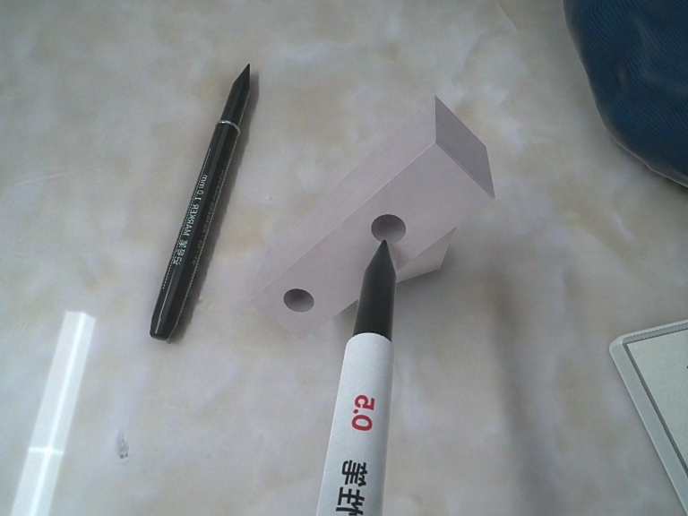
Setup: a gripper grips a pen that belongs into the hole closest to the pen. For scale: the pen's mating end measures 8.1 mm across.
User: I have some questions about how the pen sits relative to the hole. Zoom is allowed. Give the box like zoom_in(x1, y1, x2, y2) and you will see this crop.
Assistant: zoom_in(310, 170, 440, 300)
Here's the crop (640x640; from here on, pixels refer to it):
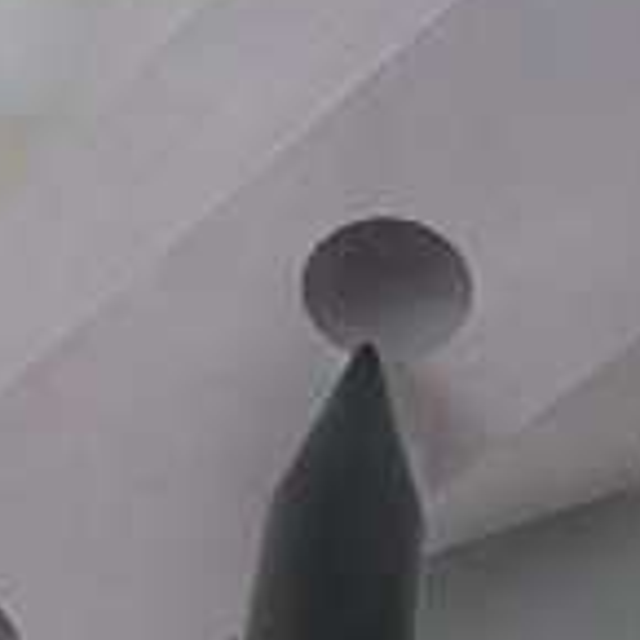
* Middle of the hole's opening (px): (387, 290)
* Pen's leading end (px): (368, 342)
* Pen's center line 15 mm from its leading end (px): (345, 517)
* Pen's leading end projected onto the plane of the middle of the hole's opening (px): (368, 334)
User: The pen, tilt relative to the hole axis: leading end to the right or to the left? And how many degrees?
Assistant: 1° right
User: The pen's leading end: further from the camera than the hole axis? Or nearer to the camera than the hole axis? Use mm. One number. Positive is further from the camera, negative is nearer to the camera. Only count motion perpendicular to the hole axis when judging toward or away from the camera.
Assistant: +2.9
